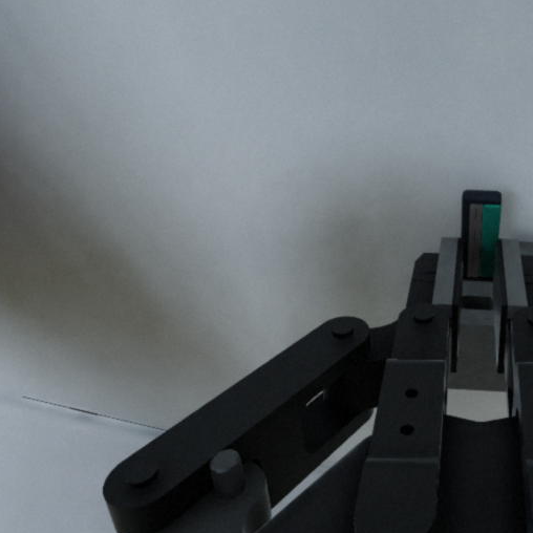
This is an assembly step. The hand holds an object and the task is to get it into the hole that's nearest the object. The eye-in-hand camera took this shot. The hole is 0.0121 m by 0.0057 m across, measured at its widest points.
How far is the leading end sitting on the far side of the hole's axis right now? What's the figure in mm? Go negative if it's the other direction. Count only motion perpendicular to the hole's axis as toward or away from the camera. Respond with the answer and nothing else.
-4.1

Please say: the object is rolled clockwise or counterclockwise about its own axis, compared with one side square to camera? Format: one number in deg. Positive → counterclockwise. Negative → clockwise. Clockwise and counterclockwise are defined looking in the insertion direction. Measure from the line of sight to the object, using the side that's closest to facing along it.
0.7

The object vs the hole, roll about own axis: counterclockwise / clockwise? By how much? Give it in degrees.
Counterclockwise, 1.3 deg

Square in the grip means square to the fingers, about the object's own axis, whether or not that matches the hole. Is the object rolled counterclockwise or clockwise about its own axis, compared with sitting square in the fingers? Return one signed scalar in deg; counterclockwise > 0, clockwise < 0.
-1.2

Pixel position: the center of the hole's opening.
[476, 302]

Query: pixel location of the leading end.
[477, 275]

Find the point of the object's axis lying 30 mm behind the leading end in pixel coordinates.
[481, 214]

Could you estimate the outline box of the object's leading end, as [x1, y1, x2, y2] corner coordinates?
[460, 269, 494, 282]

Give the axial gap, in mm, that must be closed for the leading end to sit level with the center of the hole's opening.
21.4 mm

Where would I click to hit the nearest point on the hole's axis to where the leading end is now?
[477, 265]

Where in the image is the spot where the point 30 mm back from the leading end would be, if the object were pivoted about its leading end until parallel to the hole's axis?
[479, 213]
